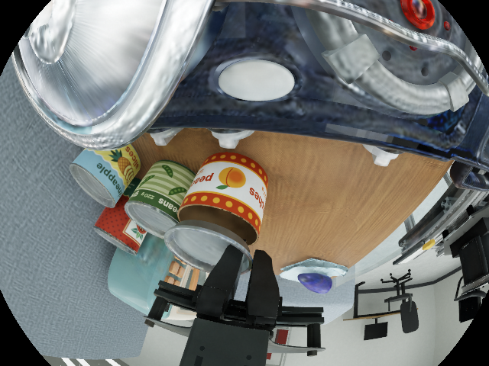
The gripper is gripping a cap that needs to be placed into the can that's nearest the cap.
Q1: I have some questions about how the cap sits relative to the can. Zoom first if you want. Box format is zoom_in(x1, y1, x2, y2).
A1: zoom_in(140, 170, 280, 310)
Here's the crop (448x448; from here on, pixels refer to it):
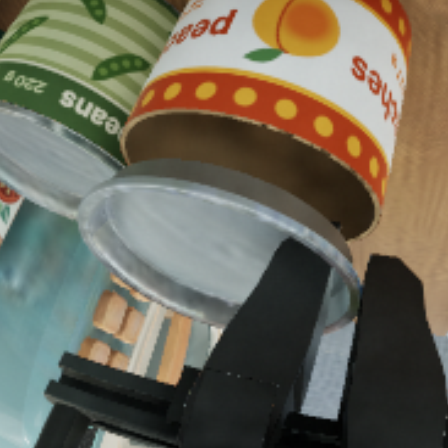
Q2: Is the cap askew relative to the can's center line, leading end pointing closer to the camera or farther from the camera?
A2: farther
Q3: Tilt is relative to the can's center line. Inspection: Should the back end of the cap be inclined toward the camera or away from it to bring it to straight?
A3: The back end should be inclined 9.1° away from the camera.
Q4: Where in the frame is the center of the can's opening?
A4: [246, 189]
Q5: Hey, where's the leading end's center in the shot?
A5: [225, 242]
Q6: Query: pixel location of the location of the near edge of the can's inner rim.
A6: [268, 127]
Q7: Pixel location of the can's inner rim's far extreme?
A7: [232, 230]
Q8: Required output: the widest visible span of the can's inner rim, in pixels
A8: 260 px
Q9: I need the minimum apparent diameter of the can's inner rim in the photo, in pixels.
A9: 108 px
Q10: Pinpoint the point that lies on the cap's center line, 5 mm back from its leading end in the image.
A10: [218, 260]
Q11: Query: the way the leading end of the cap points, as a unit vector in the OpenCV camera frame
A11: [0.18, -0.62, 0.76]
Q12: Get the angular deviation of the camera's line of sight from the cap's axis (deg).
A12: 62.4°
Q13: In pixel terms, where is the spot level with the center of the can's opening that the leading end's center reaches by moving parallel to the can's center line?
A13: [243, 189]
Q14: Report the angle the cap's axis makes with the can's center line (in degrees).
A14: 9.1°
